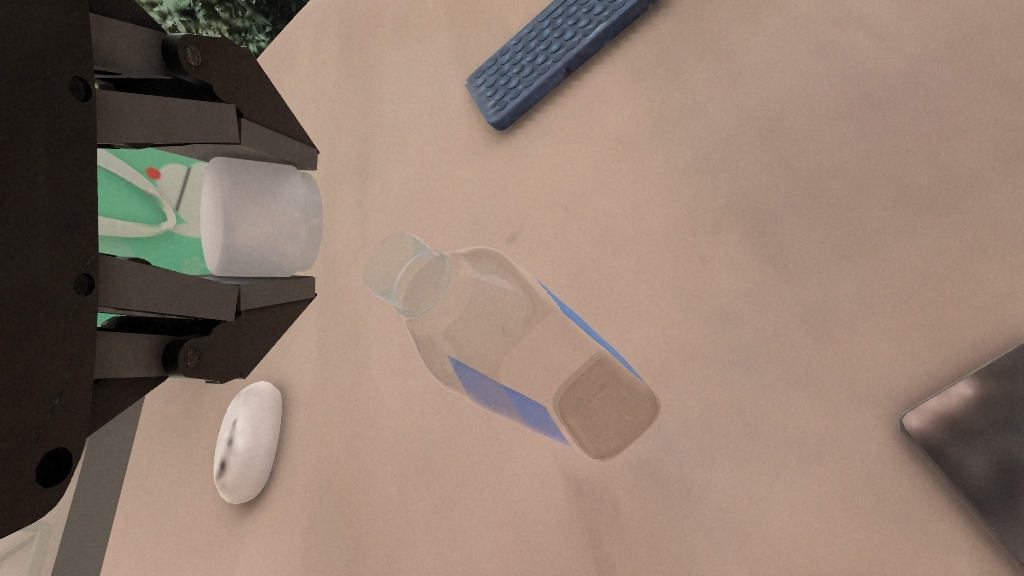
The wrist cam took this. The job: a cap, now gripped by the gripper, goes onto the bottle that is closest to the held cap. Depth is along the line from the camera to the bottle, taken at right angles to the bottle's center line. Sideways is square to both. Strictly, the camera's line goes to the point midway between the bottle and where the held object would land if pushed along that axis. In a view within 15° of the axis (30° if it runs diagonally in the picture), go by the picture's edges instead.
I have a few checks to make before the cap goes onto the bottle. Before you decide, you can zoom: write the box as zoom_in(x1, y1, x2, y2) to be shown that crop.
zoom_in(140, 70, 480, 410)
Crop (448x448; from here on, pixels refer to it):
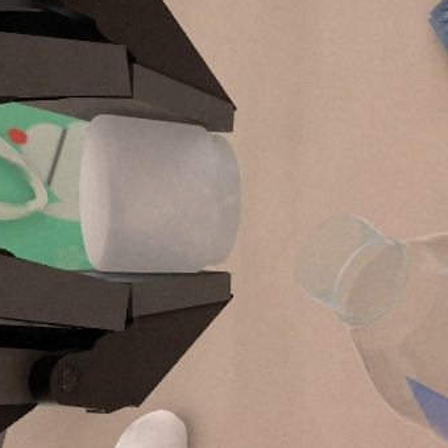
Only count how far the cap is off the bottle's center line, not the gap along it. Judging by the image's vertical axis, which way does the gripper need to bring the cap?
Up
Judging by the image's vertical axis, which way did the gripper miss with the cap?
Down
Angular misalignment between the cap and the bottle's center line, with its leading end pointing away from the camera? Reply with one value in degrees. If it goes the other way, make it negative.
-3
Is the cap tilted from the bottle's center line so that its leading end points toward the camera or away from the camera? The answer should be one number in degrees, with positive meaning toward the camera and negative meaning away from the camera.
3
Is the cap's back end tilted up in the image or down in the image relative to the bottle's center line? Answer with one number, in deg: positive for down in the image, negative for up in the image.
29
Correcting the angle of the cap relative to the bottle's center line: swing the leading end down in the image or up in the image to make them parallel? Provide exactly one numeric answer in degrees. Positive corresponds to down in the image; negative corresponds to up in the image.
29
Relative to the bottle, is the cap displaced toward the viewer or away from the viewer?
Toward the viewer
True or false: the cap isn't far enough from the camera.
True
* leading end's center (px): (217, 201)
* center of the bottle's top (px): (332, 255)
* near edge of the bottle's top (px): (357, 270)
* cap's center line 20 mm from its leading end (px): (118, 194)
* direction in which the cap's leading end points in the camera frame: [0.76, -0.01, 0.65]
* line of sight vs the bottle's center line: 55°
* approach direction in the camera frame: [0.53, 0.43, 0.73]
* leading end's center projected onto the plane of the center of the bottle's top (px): (343, 280)
